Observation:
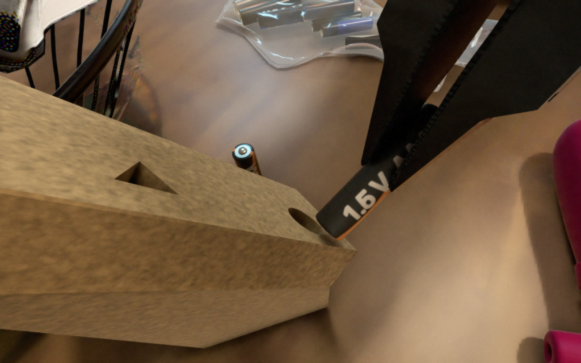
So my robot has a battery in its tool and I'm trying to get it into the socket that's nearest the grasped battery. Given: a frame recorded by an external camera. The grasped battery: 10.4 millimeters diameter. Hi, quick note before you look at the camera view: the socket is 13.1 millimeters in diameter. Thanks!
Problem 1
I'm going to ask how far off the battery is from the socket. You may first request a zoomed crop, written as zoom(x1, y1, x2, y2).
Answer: zoom(190, 100, 440, 350)
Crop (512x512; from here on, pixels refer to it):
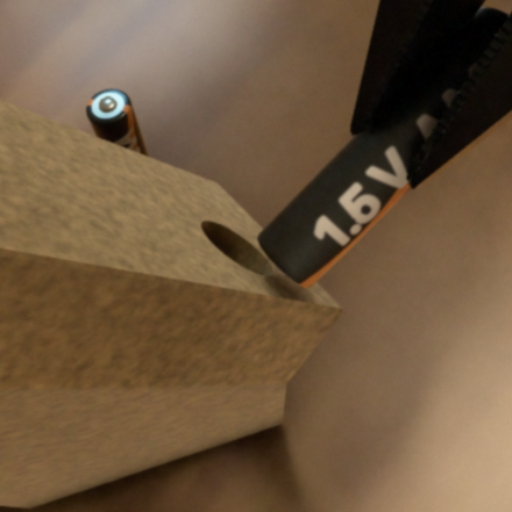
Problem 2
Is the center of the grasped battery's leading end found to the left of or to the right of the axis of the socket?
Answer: right
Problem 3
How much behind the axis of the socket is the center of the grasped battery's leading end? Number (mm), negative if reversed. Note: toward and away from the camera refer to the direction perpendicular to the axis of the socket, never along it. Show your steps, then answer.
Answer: Leading end at (280, 264), socket at (237, 247)
Gap along the axis ≈ 2.9 mm
Pushed straight in, it lands at (268, 280)
Its miss has a component of 7.3 px toward the viewer
Scale that way ≈ 1.94 px/mm
Offset = 7.3 / 1.94 = 3.8 mm
=> -3.8
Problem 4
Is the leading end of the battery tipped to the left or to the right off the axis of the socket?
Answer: left
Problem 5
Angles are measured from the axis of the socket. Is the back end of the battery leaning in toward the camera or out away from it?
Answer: away
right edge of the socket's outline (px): (272, 273)
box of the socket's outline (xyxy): [201, 220, 272, 276]
